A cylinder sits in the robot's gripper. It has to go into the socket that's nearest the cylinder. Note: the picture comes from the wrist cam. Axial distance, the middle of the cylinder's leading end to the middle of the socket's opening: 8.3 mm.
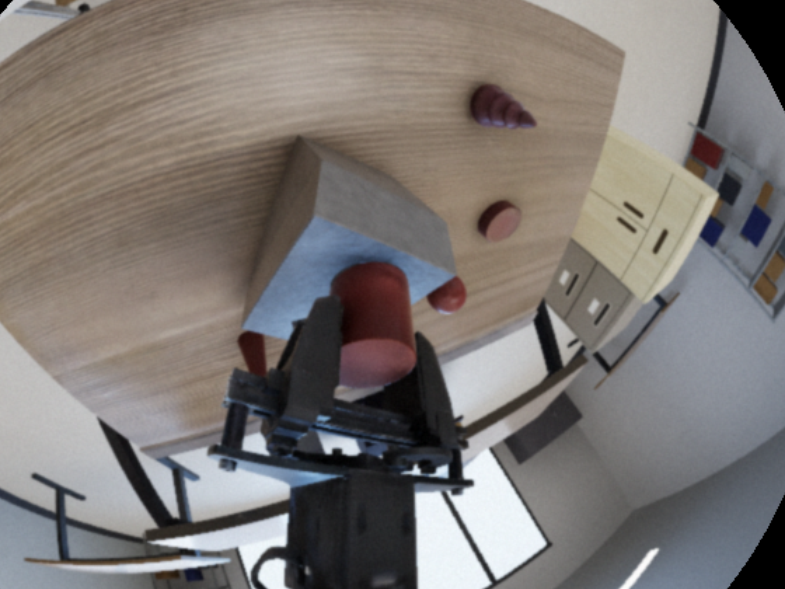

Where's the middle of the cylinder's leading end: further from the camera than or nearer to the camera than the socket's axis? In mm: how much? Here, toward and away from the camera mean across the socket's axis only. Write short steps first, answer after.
Leading end at (368, 292), socket at (367, 285)
Gap along the axis ≈ 8.3 mm
Pushed straight in, it lands at (368, 278)
Its miss has a component of 7.8 px nearer to the camera
Scale that way ≈ 1.11 px/mm
Offset = 7.8 / 1.11 = 7.0 mm
=> 7.0 mm nearer
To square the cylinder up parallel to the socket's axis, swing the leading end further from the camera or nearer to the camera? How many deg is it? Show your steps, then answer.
If it were straight, the cylinder would be seen about 59° from end-on
It's seen about 47° from end-on
Its tail end leans 59 - 47 = 12° nearer to the camera, so its leading end points further from the camera
=> 12° nearer
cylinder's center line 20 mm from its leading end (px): (369, 326)
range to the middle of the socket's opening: 16.2 cm
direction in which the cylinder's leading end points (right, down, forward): [-0.01, -0.75, 0.66]
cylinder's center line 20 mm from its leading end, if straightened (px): (368, 331)
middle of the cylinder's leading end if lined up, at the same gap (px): (368, 300)
